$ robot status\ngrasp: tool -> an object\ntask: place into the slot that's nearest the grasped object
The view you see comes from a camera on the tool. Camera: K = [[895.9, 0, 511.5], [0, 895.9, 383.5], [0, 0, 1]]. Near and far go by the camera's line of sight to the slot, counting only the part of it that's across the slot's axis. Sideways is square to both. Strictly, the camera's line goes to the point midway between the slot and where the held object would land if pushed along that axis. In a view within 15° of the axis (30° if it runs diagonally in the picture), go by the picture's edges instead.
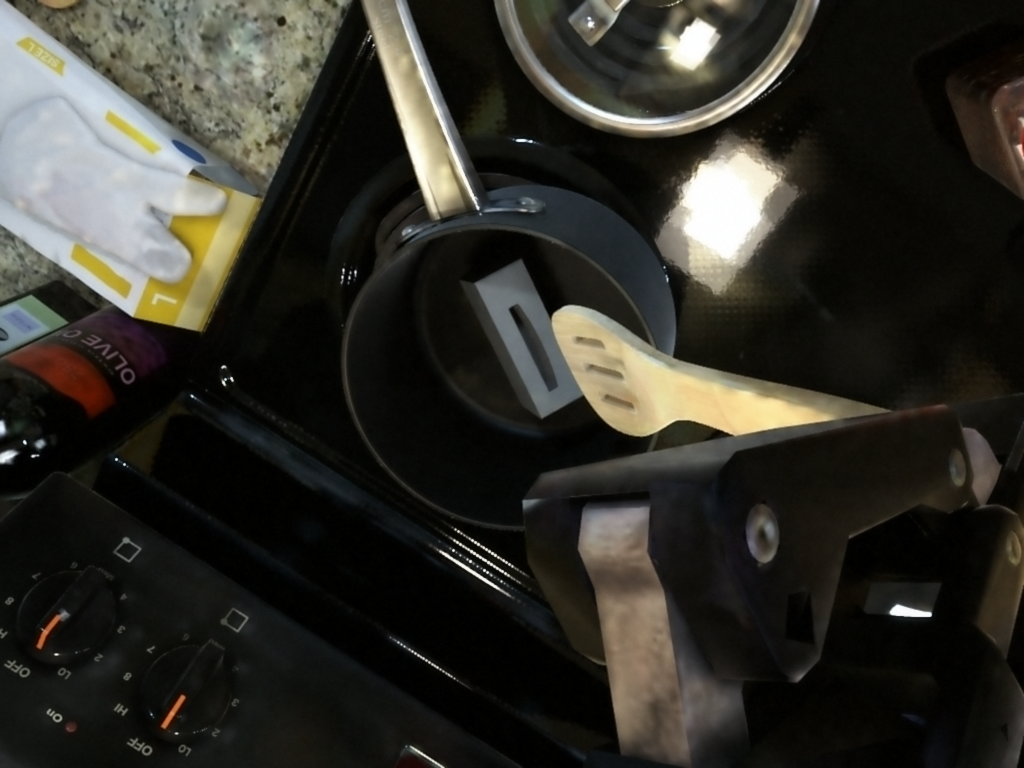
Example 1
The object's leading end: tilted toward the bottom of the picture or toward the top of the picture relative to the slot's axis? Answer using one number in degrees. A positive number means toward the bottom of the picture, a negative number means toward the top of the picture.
1

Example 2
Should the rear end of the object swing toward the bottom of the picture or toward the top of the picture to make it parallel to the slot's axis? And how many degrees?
Down, 1 deg

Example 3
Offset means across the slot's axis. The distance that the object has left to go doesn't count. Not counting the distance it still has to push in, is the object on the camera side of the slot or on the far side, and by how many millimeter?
On the camera side, 14.6 mm.

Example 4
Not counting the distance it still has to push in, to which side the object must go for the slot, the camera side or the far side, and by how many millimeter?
To the far side, 14.6 mm.

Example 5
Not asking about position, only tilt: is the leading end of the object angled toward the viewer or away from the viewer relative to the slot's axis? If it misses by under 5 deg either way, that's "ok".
ok

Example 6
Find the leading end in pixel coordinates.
(570,358)

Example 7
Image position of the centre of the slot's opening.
(535,347)

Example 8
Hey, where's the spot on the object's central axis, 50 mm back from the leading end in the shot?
(609,371)

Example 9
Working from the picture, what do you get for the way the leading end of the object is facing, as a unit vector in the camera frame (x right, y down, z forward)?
[-0.25, -0.13, 0.96]

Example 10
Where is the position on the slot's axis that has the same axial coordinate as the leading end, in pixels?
(597,372)

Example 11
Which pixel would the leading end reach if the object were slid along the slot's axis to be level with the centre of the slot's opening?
(513,335)

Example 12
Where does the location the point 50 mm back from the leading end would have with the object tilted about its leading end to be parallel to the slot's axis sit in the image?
(610,374)
